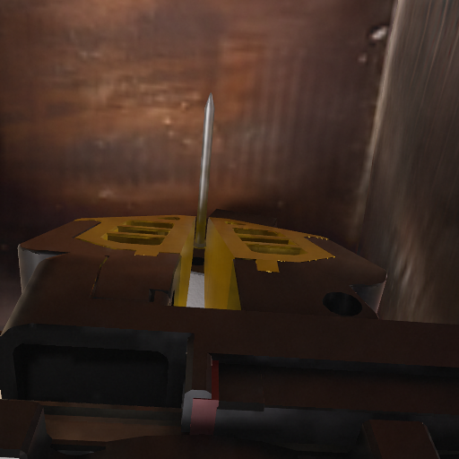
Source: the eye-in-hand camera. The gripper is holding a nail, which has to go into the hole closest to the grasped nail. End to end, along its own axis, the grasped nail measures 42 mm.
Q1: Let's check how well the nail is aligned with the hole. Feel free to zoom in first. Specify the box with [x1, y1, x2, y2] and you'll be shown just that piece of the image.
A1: [90, 160, 260, 330]
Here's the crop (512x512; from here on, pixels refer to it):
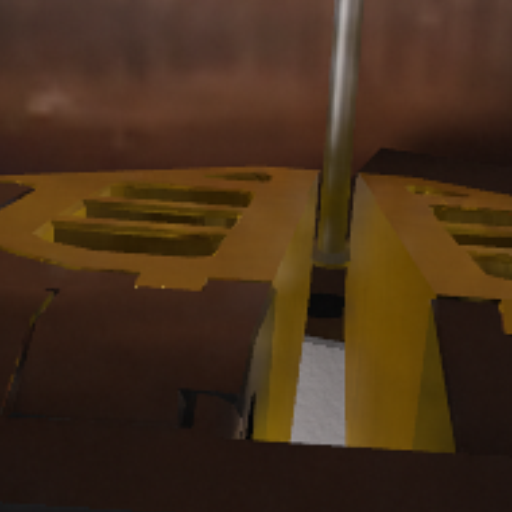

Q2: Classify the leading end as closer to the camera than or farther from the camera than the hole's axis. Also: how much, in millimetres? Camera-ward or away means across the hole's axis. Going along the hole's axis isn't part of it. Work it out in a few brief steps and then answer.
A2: Leading end at (330, 255), hole at (322, 305)
Gap along the axis ≈ 7.5 mm
Pushed straight in, it lands at (325, 329)
Its miss has a component of 23.9 px closer to the camera
Scale that way ≈ 4.28 px/mm
Offset = 23.9 / 4.28 = 5.6 mm
So: closer, 5.6 mm

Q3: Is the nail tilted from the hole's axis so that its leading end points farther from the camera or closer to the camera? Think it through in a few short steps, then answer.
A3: Leading end at (330, 255)
20 mm back along its center line: (345, 53)
If it were straight, that would be at (345, 45)
The difference has a component of 6.5 px closer to the camera
At about 2.93 px/mm, that's 6.5 / 2.93 = 2.2 mm
Its back end leans asin(2.2 / 20) = 6° that way, so its leading end points farther from the camera
So: farther
